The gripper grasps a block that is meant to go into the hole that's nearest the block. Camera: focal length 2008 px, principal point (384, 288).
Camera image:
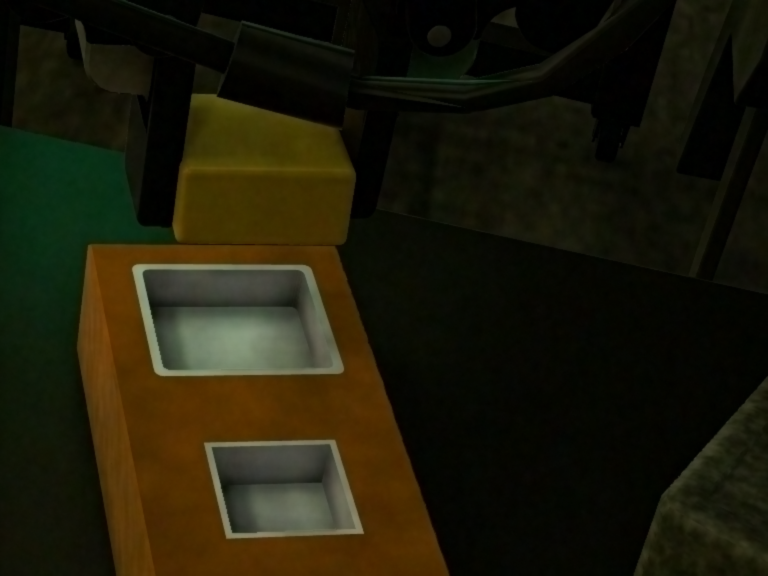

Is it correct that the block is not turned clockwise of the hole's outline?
No
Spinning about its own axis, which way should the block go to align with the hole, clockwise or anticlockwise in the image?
It should go anticlockwise.
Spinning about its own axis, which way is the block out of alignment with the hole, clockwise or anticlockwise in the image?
It's out clockwise.
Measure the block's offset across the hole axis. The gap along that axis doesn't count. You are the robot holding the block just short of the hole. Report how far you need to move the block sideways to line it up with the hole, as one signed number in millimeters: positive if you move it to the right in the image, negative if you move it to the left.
+1.1 mm
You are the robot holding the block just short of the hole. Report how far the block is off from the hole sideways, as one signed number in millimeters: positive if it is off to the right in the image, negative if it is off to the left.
-1.1 mm
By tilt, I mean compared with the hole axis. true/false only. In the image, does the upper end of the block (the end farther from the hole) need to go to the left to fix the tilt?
false
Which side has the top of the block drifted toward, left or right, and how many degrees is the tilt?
Left, 2°
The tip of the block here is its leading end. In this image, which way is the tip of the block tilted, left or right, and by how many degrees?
Right, 2 degrees
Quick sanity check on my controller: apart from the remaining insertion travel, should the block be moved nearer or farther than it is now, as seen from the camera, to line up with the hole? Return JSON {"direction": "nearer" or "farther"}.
{"direction": "nearer"}
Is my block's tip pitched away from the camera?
No.
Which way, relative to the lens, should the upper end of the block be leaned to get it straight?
Toward the lens
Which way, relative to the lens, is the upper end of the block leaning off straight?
Away from the lens
